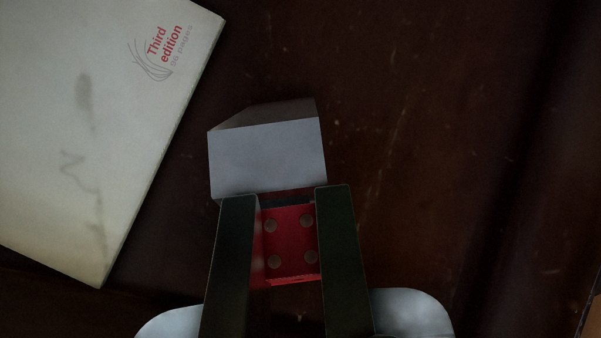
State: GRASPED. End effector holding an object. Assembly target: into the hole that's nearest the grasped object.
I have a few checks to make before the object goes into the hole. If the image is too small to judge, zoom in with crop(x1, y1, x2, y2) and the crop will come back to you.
crop(200, 130, 380, 310)
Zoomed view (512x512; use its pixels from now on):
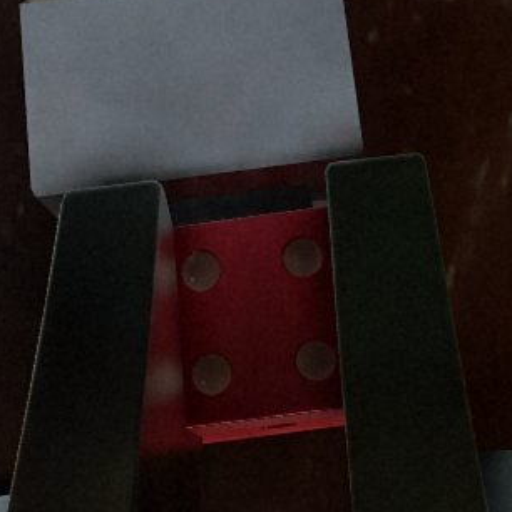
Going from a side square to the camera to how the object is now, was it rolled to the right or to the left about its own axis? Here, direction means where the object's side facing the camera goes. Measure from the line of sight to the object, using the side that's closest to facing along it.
Left
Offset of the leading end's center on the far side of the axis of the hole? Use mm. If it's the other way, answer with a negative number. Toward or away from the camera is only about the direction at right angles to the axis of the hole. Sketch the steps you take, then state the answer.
Leading end at [255, 236], hole at [220, 219]
Gap along the axis ≈ 3.9 mm
Pushed straight in, it lands at [250, 188]
Its miss has a component of 27.5 px nearer to the camera
Scale that way ≈ 2.97 px/mm
Offset = 27.5 / 2.97 = 9.3 mm
=> -9.3
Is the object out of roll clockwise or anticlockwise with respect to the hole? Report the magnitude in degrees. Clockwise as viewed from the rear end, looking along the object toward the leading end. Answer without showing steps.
Anticlockwise, 1°
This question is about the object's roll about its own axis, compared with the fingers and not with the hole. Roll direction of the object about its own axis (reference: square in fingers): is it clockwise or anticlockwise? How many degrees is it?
0°
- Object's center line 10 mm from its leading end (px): [270, 363]
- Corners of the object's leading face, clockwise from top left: [147, 229], [344, 201], [352, 242], [177, 266]
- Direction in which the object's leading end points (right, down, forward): [-0.12, -0.95, 0.30]
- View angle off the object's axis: 78°
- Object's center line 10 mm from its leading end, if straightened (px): [269, 363]
